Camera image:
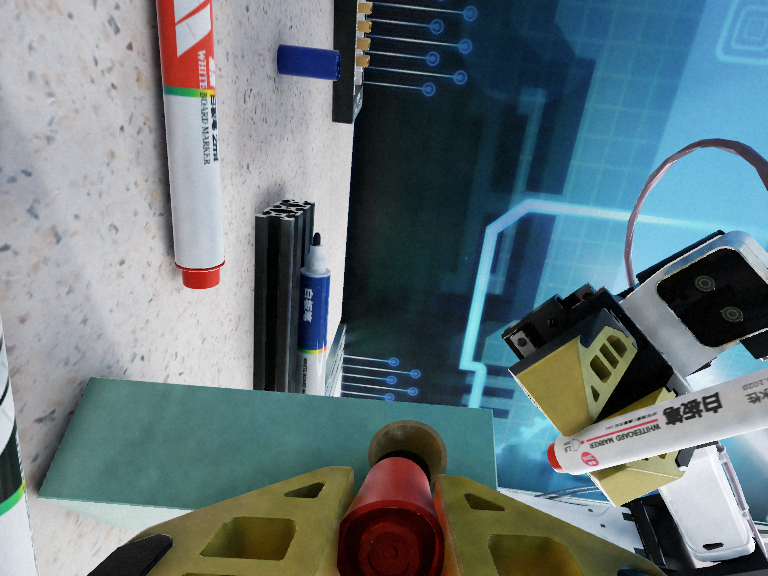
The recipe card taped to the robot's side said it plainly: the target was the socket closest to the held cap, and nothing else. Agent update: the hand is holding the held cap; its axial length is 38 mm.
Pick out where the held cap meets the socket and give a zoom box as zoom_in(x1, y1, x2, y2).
zoom_in(170, 226, 520, 576)
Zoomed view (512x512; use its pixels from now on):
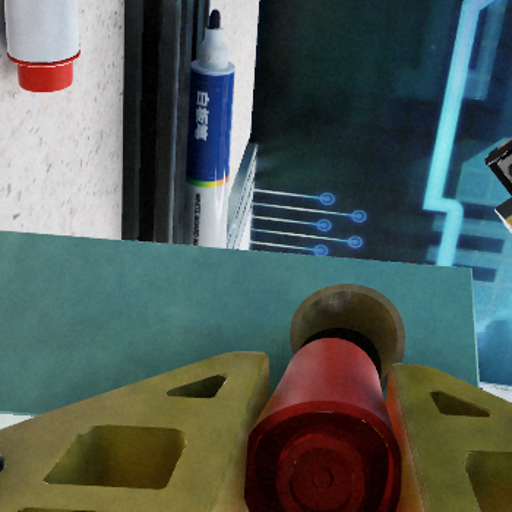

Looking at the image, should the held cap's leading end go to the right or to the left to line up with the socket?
Right

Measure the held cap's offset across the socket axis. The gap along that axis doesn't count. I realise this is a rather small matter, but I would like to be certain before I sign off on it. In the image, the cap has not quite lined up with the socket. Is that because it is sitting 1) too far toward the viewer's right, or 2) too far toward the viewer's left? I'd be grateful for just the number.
2
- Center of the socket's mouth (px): [348, 339]
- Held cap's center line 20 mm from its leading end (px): [327, 429]
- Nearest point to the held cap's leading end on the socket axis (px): [350, 330]
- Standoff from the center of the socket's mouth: 5.1 mm

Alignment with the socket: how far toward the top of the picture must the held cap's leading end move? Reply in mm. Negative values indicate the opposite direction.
+8.9

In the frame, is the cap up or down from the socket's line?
It's down from the line in the frame.
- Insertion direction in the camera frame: [-0.04, 0.57, 0.82]

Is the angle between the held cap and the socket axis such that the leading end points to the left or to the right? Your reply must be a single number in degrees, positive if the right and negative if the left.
+5
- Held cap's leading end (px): [331, 387]
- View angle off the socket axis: 16 degrees

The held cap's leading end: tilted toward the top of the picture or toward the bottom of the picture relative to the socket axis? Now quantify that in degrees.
26 degrees up
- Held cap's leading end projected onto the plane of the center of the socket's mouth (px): [329, 394]
